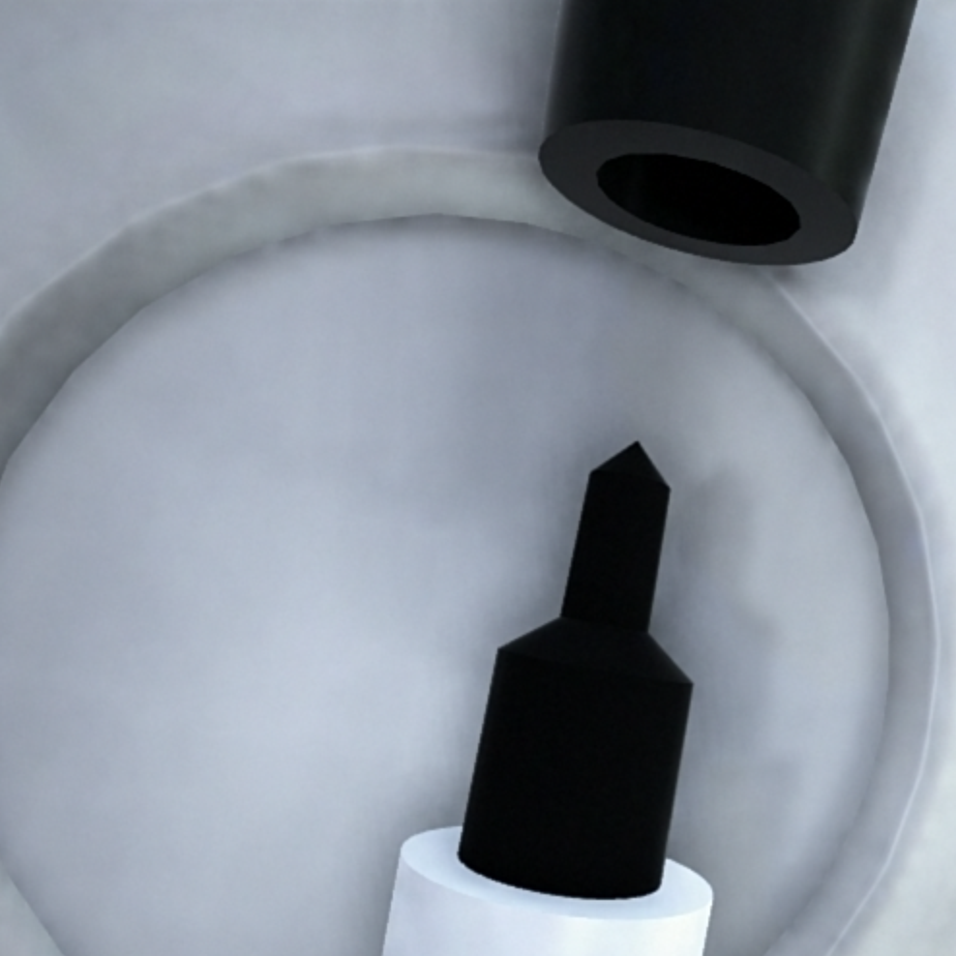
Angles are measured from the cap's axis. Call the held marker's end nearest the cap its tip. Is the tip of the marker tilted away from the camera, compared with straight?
Yes
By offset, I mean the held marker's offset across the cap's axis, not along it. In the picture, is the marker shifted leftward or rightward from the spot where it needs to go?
It's shifted leftward.
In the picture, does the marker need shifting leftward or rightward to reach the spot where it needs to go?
It needs shifting rightward.
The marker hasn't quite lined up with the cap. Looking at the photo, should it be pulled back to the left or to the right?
It should be pulled back to the right.
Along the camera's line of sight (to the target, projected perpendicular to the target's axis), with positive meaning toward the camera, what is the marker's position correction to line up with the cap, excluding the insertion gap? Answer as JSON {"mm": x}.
{"mm": -4.3}
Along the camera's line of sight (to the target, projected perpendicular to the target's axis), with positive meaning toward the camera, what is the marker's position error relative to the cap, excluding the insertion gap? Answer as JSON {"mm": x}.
{"mm": 4.3}
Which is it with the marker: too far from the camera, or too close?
Too close to the camera, 4.3 mm.
